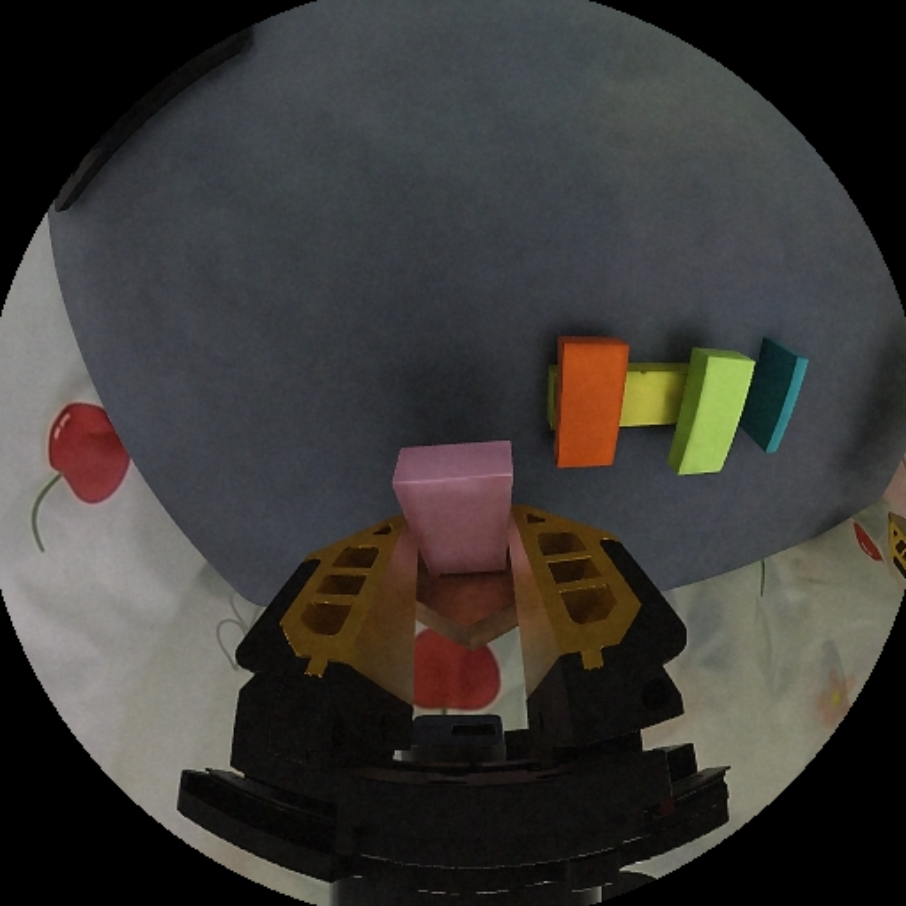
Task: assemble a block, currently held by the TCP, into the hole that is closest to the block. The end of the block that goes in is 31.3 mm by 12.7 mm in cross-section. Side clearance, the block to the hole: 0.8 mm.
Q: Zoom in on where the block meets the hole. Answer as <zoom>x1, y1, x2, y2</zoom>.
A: <zoom>340, 360, 620, 640</zoom>
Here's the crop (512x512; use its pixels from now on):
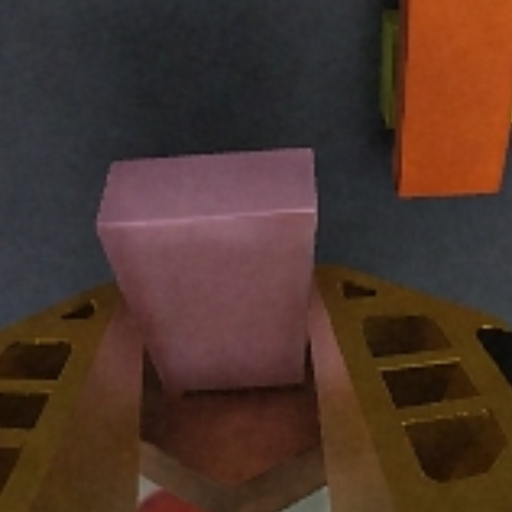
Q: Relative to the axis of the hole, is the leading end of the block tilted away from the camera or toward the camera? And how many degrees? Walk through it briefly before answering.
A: If it were straight, the block would be seen about 35° from end-on
It's seen about 24° from end-on
Its back end leans 35 - 24 = 11° toward the camera, so its leading end points away from the camera
Answer: 11° away
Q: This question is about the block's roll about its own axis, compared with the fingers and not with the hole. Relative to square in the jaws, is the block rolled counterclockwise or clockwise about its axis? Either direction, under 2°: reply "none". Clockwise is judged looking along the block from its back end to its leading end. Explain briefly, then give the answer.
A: Across its leading end, its midline runs from [167, 368] to [303, 361]
Square in the fingers, that would run from [167, 368] to [303, 360]
So it's rolled about 0°
Answer: none
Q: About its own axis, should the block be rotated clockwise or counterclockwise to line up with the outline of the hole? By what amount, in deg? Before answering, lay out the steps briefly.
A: Across its leading end, its midline runs from [167, 368] to [303, 361]
Matched to the hole, that would run from [167, 366] to [303, 363]
So it's rolled about 2° counterclockwise
Answer: 2° clockwise
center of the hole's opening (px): [236, 370]
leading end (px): [235, 365]
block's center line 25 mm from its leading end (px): [227, 312]
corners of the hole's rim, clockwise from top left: [169, 347], [306, 342], [310, 393], [162, 397]
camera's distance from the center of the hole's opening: 13.8 cm
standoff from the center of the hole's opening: 1.7 mm
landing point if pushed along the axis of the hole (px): [235, 369]
